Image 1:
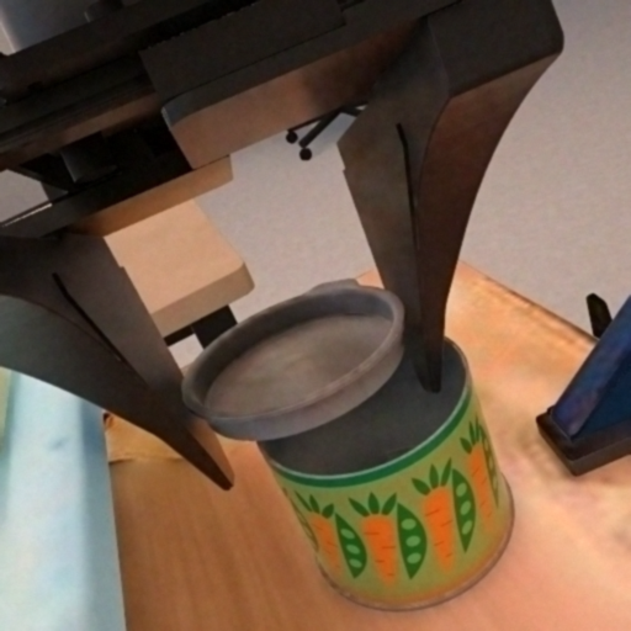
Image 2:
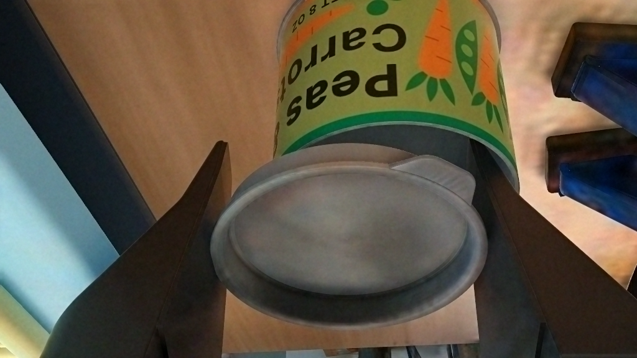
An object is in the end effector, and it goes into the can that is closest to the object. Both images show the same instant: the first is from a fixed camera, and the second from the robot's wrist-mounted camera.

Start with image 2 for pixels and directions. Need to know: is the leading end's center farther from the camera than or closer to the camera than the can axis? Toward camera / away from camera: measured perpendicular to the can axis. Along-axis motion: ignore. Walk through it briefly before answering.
Image 2: leading end at [347, 227], can at [393, 200]
Image 1: leading end at [302, 372], can at [357, 393]
Let g be the gap along the axis, d the offset away from image 2's camera, and s the offset to the right in image 2
s ≈ -11.5 mm
In image 2 it looks 6.0 mm out along the axis: 0.83 g + 0.56 d + 0.02 s = 6.0
In image 1 it looks 11.1 mm out along the axis: 0.8 g - 0.59 d + 0.06 s = 11.1
Solving: g = 11.0 mm, d = -5.1 mm
Final answer: closer
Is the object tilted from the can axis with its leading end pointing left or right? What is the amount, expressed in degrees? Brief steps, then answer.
Leading end at [347, 227]
10 mm back along its center line: [348, 260]
If it were straight, that would be at [347, 262]
The difference has a component of 1.0 px right
At about 4.24 px/mm, that's 1.0 / 4.24 = 0.2 mm
Its back end leans asin(0.2 / 10) = 1° that way, so its leading end points left
Final answer: left, 1 degree
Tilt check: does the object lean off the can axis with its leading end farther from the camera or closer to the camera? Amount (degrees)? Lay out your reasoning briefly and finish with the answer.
If it were straight, the object would be seen about 58° from end-on
It's seen about 52° from end-on
Its back end leans 58 - 52 = 6° closer to the camera, so its leading end points farther from the camera
Final answer: farther, 6 degrees
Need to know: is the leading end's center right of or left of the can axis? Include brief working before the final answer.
Leading end at [347, 227], can at [393, 200]
Gap along the axis ≈ 11.0 mm
Pushed straight in, it lands at [347, 190]
Its miss has a component of 45.3 px left
Scale that way ≈ 3.93 px/mm
Offset = 45.3 / 3.93 = 11.5 mm
Final answer: left
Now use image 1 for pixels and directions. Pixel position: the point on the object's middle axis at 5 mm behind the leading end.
[296, 357]
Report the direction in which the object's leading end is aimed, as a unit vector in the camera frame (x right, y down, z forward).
[0.35, 0.85, 0.39]
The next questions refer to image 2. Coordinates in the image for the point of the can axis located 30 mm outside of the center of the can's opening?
[397, 306]
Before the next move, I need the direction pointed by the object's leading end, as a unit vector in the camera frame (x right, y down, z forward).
[0.01, -0.75, 0.66]
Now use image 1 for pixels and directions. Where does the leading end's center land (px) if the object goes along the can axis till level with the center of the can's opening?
[316, 401]
